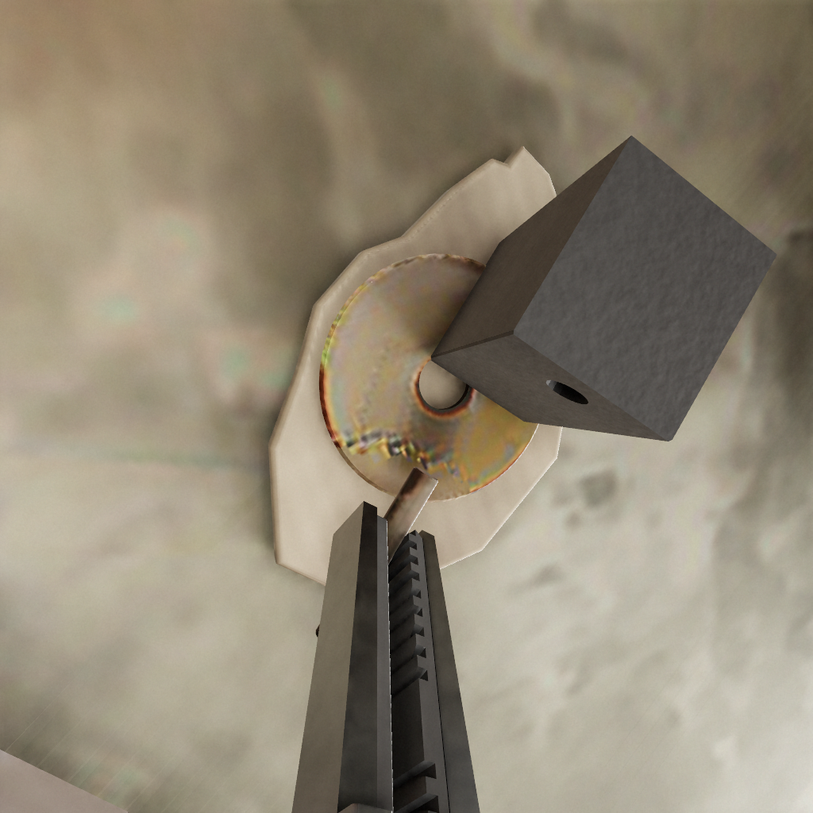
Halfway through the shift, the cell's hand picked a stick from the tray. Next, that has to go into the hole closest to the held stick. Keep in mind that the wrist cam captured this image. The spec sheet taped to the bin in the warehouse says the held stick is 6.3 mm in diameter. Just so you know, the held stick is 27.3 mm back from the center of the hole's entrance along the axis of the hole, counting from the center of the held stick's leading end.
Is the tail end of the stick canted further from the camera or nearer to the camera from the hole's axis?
further

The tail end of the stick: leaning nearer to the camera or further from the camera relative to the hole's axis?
further

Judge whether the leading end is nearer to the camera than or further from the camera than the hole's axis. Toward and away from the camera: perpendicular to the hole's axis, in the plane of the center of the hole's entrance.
further

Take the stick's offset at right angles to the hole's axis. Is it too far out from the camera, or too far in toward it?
Too far out from the camera, 16 mm.

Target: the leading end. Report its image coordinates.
[426, 473]

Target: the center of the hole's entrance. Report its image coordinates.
[566, 392]

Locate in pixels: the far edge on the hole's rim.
[562, 396]

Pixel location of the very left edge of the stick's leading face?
[414, 465]

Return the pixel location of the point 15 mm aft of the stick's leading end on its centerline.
[392, 530]

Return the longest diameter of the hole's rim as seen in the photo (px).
47 px

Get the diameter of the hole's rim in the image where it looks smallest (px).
12 px

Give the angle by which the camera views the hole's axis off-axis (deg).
75.3 deg

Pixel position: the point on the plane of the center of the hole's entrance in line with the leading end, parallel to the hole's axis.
[488, 370]

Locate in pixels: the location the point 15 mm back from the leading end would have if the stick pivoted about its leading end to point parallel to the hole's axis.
[391, 531]
